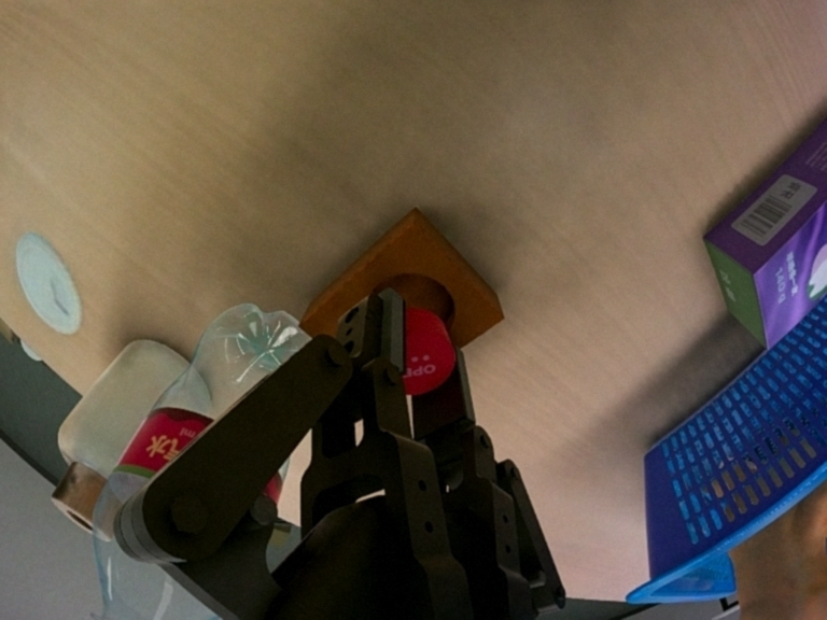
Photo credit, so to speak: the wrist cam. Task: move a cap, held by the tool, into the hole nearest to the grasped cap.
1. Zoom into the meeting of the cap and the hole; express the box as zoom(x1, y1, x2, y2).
zoom(310, 240, 500, 430)
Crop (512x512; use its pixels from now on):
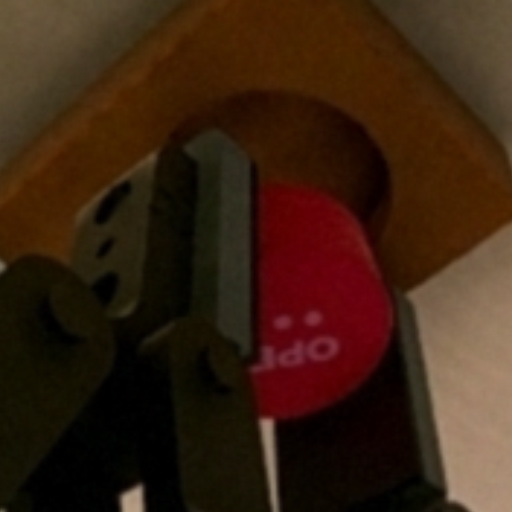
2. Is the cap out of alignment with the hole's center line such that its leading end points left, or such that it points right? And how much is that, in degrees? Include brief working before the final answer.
Leading end at [266, 274]
10 mm back along its center line: [279, 319]
If it were straight, that would be at [262, 320]
The difference has a component of 17.1 px right
At about 7.73 px/mm, that's 17.1 / 7.73 = 2.2 mm
Its tail end leans asin(2.2 / 10) = 13° that way, so its leading end points left
Answer: 13° left
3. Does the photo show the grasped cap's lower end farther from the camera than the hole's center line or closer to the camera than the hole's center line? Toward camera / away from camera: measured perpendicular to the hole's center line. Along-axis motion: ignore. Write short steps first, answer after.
Leading end at [266, 274], hole at [271, 198]
Gap along the axis ≈ 11.3 mm
Pushed straight in, it lands at [269, 228]
Its miss has a component of 30.1 px farther from the camera
Scale that way ≈ 5.78 px/mm
Offset = 30.1 / 5.78 = 5.2 mm
Answer: farther
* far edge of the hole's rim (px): [263, 294]
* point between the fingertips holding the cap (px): [265, 282]
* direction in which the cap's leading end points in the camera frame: [-0.19, -0.51, 0.84]
